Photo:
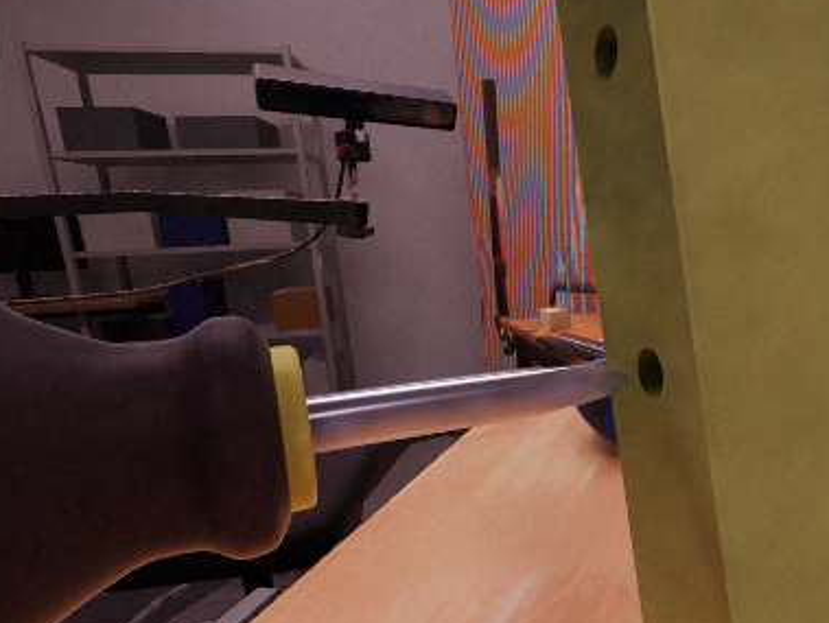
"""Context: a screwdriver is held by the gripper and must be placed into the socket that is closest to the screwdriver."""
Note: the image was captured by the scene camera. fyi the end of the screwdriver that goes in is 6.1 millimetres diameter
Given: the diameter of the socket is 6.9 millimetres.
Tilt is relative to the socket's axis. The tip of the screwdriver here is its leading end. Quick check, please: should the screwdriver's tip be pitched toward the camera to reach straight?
Yes
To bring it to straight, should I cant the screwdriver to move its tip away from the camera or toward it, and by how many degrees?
Tip toward the camera, 4°
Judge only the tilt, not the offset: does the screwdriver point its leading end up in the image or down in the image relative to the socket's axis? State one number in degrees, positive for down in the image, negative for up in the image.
+1
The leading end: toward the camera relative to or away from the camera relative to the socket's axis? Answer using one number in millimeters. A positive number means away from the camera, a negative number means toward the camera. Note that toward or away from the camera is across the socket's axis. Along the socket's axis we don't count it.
+0.2
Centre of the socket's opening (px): [649, 372]
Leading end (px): [627, 378]
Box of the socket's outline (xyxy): [637, 347, 663, 397]
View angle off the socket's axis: 61 degrees
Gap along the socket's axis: 3.4 mm
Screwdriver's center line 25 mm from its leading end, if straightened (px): [438, 410]
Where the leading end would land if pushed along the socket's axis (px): [649, 374]
